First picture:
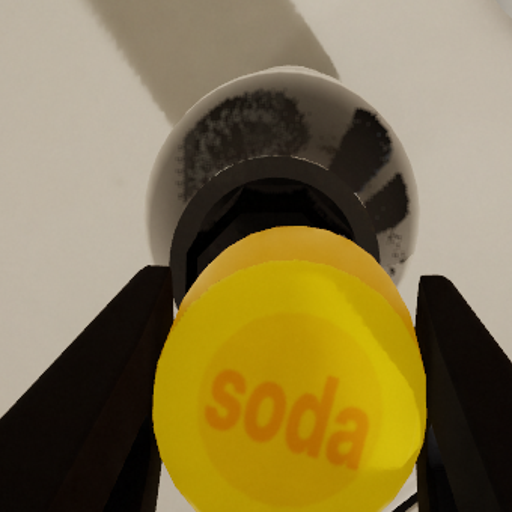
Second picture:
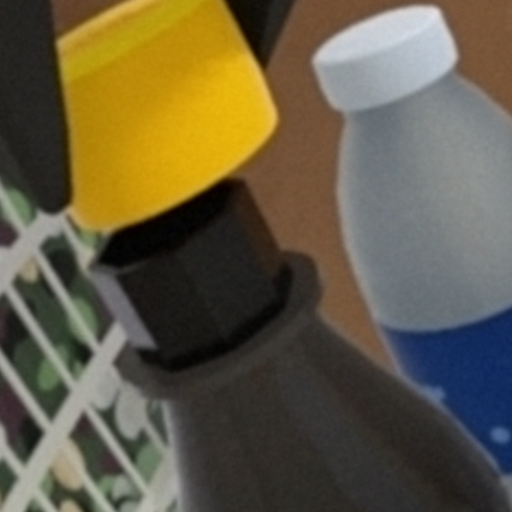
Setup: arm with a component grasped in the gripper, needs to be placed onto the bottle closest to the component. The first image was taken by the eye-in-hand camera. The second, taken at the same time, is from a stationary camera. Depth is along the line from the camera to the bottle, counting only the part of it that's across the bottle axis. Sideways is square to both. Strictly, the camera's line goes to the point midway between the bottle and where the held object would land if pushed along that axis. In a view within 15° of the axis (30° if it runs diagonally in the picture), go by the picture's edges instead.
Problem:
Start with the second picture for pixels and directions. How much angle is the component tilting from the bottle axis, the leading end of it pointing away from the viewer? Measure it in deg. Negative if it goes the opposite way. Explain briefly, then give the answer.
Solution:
If it were straight, the component would be seen about 74° from end-on
It's seen about 73° from end-on
Its rear end leans 74 - 73 = 1° toward the viewer, so its leading end points away from the viewer
Answer: 1
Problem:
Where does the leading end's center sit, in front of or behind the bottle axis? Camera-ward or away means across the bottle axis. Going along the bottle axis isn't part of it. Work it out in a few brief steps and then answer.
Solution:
The second picture: leading end at (174, 164), bottle at (164, 223)
The first picture: leading end at (294, 345), bottle at (271, 289)
Let g be the gap along the axis, d the offset away from the second picture's camera, and s the offset to the right in the second picture
s ≈ 4.5 mm
In the second picture it looks 5.7 mm out along the axis: 0.95 g + 0.31 d - 0.01 s = 5.7
In the first picture it looks 5.8 mm out along the axis: 0.23 g - 0.94 d + 0.23 s = 5.8
Solving: g = 7.1 mm, d = -3.3 mm
Answer: In front
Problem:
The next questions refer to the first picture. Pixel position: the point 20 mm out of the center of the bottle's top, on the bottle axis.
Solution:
(264, 336)
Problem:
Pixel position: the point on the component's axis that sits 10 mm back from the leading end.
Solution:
(292, 375)
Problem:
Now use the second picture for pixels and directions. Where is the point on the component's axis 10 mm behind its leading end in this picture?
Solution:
(137, 94)
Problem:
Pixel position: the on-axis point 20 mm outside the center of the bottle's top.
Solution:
(90, 87)
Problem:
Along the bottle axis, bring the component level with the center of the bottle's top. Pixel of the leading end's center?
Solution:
(199, 212)
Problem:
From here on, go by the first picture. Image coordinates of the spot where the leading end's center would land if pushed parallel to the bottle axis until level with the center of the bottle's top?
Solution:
(294, 328)
